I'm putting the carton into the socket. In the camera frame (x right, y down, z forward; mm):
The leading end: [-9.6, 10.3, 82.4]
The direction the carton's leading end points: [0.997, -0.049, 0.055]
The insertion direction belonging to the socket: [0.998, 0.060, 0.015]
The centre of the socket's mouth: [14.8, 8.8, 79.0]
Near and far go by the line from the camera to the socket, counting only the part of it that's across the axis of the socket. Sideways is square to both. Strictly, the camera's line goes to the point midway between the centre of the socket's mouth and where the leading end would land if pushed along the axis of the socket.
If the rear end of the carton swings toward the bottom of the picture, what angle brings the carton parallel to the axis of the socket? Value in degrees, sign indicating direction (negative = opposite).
-6

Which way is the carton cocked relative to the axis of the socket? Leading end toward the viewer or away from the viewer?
Away

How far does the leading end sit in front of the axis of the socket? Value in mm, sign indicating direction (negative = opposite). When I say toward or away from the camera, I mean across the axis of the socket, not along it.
-4

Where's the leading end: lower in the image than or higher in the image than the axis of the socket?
Lower
